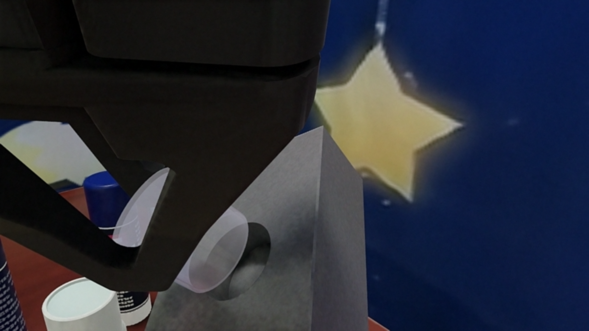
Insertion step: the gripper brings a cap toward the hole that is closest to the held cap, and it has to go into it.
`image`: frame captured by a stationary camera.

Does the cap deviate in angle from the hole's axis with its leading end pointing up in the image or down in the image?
up
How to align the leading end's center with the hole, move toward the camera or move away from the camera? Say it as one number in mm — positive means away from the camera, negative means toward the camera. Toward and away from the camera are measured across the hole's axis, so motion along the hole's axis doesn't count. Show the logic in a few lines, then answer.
Leading end at [216, 250], hole at [235, 259]
Gap along the axis ≈ 8.4 mm
Pushed straight in, it lands at [234, 263]
Its miss has a component of 2.4 px toward the camera
Scale that way ≈ 2.1 px/mm
Offset = 2.4 / 2.1 = 1.1 mm
=> 1.1
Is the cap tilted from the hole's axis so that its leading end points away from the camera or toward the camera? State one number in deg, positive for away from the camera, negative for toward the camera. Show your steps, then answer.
Leading end at [216, 250]
20 mm back along its center line: [159, 216]
If it were straight, that would be at [165, 211]
The difference has a component of 2.6 px away from the camera
At about 1.78 px/mm, that's 2.6 / 1.78 = 1.5 mm
Its back end leans asin(1.5 / 20) = 4° that way, so its leading end points toward the camera
=> -4
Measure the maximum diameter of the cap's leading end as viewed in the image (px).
92
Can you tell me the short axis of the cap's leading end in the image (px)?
46
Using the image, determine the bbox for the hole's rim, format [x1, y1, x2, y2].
[202, 222, 270, 300]
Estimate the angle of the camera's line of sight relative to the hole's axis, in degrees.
51
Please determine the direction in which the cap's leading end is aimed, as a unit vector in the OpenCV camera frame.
[0.62, 0.56, 0.55]
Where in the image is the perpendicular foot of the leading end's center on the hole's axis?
[217, 245]
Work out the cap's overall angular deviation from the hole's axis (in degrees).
7
